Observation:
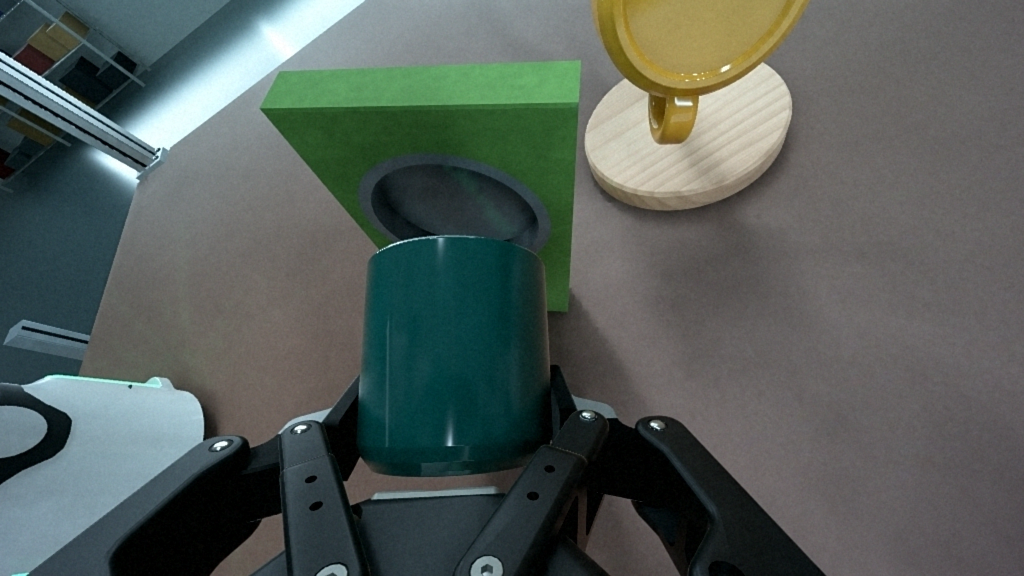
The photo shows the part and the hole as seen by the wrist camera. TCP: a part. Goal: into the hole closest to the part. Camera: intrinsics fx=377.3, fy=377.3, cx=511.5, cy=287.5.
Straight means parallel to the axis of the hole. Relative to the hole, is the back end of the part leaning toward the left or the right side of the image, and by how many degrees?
Toward the right side, 10.0 degrees
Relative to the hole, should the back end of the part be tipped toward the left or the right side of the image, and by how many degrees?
Toward the left side, 10.0 degrees
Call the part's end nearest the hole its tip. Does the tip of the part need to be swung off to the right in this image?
Yes.
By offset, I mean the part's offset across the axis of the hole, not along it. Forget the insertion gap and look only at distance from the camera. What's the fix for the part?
Move it away from the camera.
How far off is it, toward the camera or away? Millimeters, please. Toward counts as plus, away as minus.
+6.1 mm
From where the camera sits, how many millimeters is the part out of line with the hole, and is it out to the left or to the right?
5.1 mm, to the right
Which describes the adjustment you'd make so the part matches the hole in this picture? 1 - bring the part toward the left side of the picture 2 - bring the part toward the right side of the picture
1
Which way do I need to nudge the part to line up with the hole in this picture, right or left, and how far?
Left, 5.1 mm
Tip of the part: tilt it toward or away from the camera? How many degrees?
Away, 5.0°
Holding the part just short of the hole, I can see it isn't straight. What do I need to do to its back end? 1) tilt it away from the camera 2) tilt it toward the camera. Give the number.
2
